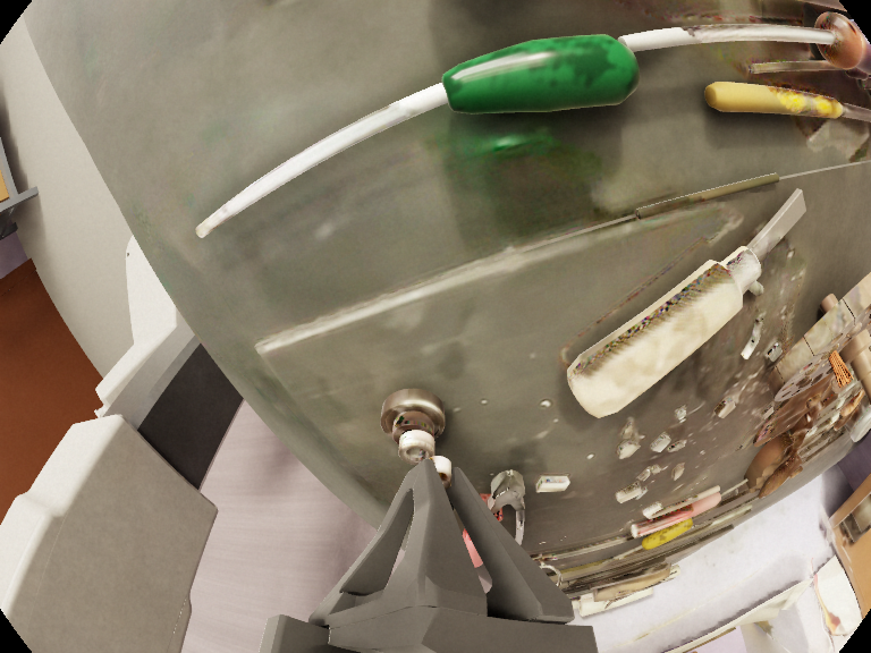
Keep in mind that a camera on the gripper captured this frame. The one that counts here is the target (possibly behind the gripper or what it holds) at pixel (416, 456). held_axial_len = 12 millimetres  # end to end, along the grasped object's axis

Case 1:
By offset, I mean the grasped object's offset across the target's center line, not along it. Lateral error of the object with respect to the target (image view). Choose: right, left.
Right

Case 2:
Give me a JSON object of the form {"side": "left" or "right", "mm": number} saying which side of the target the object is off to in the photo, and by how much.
{"side": "right", "mm": 10}
